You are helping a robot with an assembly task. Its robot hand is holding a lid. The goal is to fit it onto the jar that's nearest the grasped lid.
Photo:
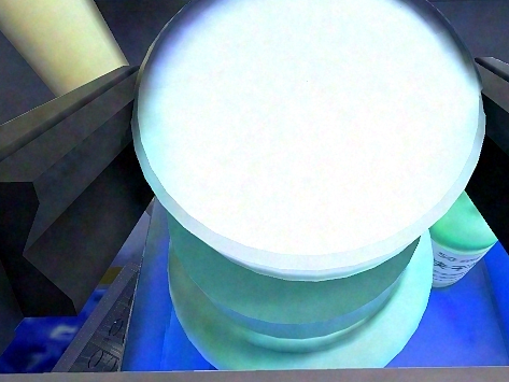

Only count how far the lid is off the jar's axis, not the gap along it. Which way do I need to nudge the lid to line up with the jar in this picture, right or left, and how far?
Left, 3.6 mm
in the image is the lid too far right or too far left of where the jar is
too far right
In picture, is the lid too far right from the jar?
Yes
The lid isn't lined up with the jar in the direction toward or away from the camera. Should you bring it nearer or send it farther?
Nearer
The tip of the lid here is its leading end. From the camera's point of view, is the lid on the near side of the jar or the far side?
The far side.
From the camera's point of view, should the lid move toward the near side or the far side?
Toward the near side.
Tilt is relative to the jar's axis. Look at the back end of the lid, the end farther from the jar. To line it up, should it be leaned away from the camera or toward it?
Away
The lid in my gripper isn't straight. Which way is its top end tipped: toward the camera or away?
Toward the camera.
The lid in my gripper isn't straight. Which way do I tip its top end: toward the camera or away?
Away from the camera.
